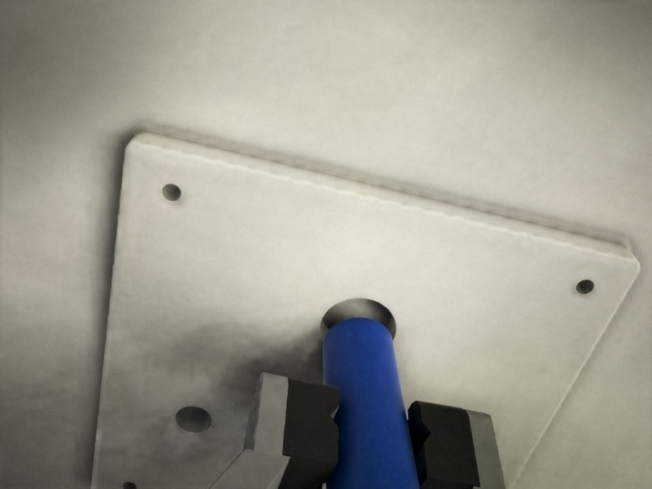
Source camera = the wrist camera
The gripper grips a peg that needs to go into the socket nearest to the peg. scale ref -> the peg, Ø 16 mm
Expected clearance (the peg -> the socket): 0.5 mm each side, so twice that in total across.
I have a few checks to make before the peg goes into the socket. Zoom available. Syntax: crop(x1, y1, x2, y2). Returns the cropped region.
crop(200, 169, 520, 489)
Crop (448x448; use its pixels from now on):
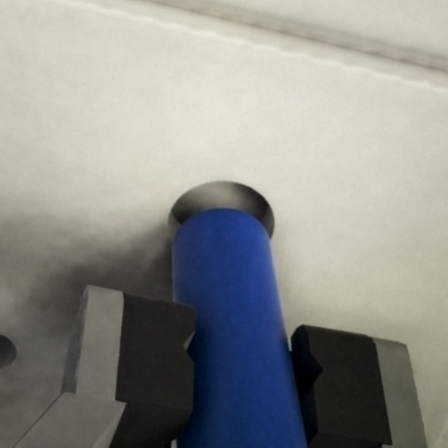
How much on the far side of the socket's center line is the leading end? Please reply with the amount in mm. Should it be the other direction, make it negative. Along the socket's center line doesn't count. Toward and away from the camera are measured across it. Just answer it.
3
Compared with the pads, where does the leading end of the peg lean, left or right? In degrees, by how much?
0°
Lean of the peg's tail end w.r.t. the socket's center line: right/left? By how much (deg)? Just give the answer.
Right, 2°
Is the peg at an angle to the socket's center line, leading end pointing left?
Yes
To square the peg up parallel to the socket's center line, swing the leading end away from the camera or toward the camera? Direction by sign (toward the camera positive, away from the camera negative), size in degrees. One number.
0
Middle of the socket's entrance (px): (220, 225)
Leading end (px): (220, 246)
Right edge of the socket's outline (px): (273, 222)
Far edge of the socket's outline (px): (223, 266)
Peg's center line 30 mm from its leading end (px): (235, 387)
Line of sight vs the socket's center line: 37°
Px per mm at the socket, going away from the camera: 4.9
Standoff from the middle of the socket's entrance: 2 mm
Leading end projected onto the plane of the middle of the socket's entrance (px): (220, 240)
